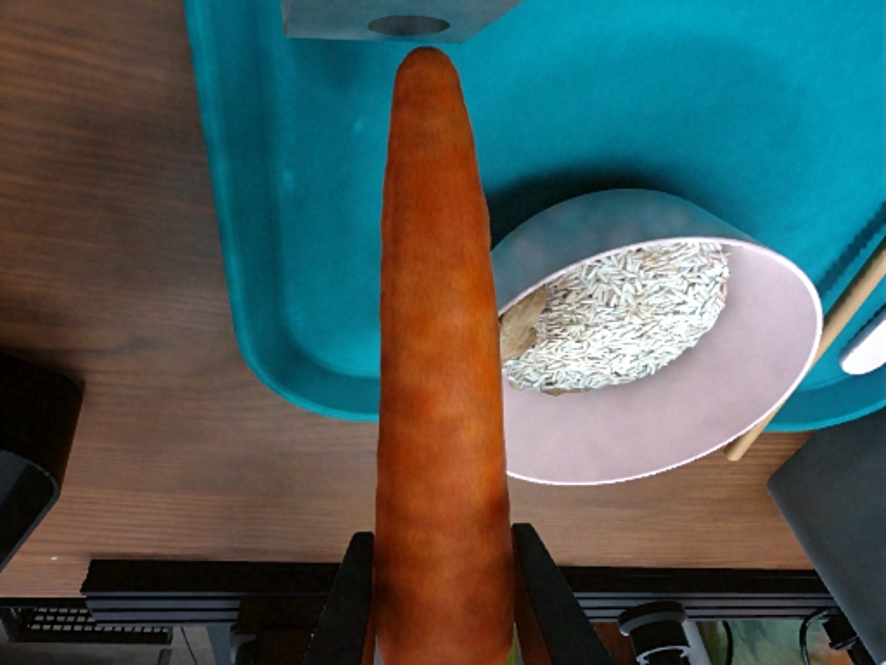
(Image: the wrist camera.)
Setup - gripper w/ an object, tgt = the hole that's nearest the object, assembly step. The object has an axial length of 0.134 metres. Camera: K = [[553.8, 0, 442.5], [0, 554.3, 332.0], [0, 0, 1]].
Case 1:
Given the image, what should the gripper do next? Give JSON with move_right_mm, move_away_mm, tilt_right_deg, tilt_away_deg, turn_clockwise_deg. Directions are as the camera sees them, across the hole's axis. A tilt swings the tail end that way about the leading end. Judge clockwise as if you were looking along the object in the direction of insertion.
{"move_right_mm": -2.7, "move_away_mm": 4.8, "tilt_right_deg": 0, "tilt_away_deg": 0, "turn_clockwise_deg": 0}
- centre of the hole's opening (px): x=409, y=25
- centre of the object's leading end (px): x=426, y=44
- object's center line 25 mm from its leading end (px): x=431, y=205
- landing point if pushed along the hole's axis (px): x=425, y=17
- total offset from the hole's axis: 0.55 cm
